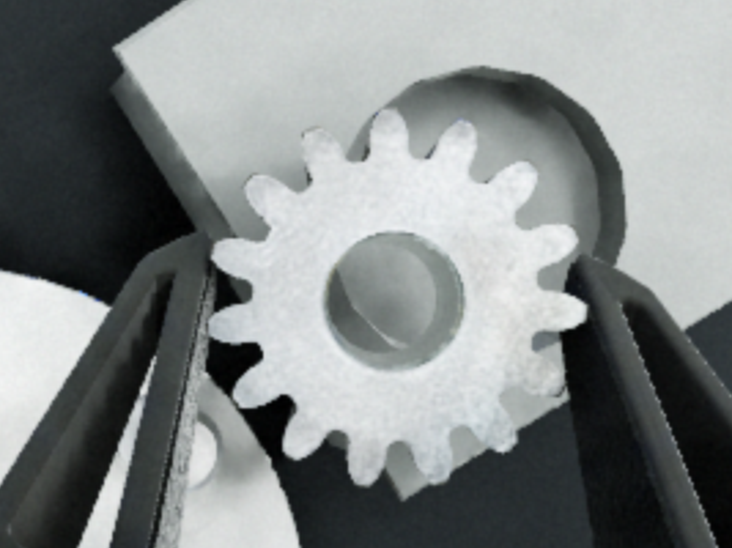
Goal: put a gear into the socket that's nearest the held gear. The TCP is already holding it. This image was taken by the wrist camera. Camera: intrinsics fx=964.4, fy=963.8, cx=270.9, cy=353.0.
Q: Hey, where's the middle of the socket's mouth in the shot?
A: (478, 221)
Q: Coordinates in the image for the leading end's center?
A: (381, 298)
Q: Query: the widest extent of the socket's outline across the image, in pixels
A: 305 px
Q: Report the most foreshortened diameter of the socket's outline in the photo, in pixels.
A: 292 px
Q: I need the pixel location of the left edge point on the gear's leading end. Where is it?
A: (226, 298)
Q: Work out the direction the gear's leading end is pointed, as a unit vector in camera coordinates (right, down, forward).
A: [0.06, -0.07, 1.00]
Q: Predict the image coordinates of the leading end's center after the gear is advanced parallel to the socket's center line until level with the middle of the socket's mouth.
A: (366, 285)
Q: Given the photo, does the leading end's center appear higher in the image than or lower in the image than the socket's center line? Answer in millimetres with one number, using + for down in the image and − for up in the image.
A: 9.7
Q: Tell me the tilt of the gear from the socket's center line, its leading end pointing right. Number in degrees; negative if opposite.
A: 5
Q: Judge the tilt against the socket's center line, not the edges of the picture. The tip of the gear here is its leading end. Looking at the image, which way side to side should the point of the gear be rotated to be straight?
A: Left
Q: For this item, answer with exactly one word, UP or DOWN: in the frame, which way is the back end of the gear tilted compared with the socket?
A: UP
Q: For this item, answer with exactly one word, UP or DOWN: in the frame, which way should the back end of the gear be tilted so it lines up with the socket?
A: DOWN
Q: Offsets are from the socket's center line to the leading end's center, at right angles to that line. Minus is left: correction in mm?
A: 16.9 mm
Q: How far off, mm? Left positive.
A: 16.9 mm
